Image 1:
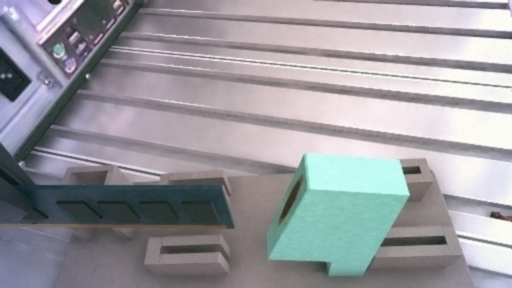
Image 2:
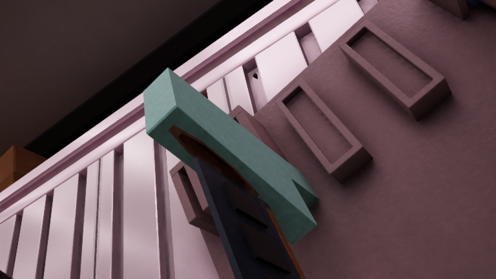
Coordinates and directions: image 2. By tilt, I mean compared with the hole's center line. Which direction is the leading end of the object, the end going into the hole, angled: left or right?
left
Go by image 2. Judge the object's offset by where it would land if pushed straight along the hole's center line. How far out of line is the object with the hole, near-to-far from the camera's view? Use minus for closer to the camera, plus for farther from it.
-7 mm
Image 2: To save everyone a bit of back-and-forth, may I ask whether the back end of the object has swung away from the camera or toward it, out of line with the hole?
Away
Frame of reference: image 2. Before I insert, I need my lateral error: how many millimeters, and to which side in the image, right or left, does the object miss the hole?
3 mm, right
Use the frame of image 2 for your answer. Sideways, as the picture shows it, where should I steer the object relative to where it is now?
Further left
